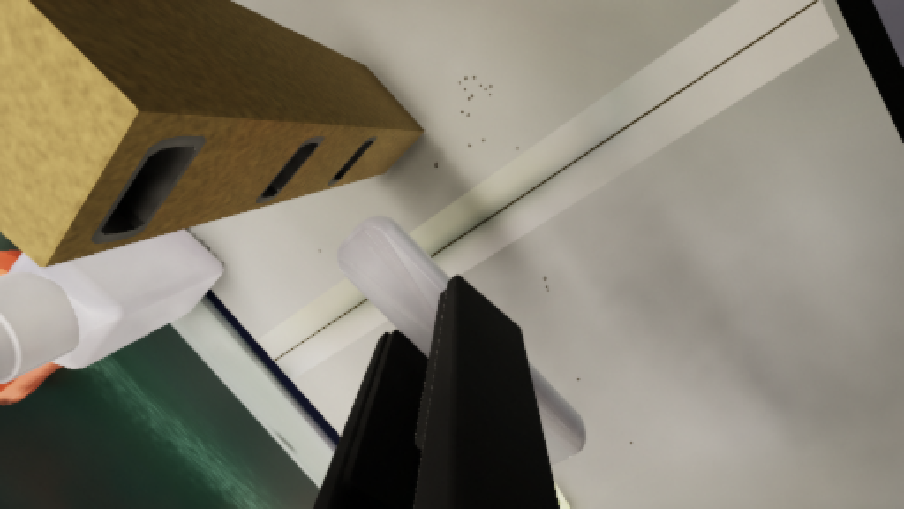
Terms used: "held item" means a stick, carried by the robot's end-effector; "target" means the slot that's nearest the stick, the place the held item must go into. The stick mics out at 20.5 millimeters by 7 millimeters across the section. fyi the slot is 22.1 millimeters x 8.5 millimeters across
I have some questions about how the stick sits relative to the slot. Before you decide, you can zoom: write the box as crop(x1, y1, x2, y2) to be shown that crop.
crop(200, 100, 490, 390)
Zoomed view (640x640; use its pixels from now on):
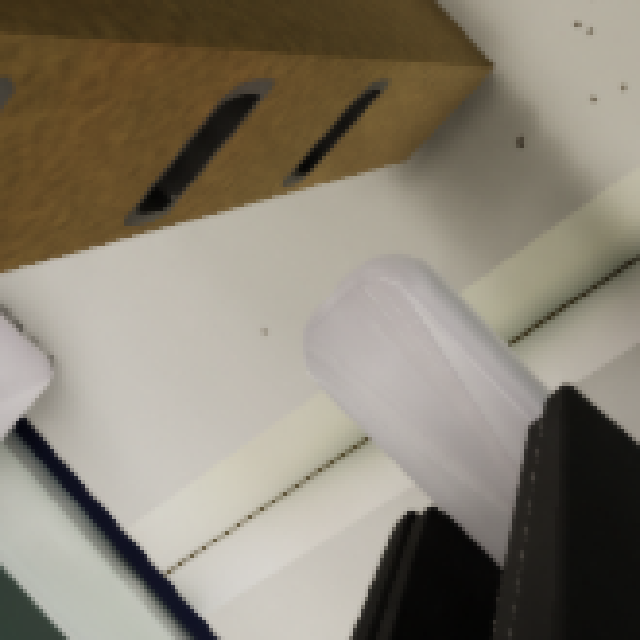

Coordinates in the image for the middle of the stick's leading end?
[335, 287]

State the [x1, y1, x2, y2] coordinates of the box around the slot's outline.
[137, 93, 259, 213]

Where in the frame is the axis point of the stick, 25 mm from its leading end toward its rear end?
[480, 438]

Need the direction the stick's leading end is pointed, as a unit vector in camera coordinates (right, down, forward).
[-0.68, -0.72, -0.12]

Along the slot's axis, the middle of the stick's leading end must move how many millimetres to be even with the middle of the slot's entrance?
25.5 mm

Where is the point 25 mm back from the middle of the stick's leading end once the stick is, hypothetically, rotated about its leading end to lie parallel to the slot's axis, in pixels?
[481, 438]

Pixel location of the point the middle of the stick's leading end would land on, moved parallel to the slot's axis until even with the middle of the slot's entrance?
[177, 125]

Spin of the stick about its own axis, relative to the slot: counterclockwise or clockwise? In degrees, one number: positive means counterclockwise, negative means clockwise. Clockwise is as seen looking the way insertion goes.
5

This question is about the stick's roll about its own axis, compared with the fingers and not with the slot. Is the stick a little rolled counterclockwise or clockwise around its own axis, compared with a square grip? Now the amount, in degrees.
Clockwise, 1 degree

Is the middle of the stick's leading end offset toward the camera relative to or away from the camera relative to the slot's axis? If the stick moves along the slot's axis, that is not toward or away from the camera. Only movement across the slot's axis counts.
Toward
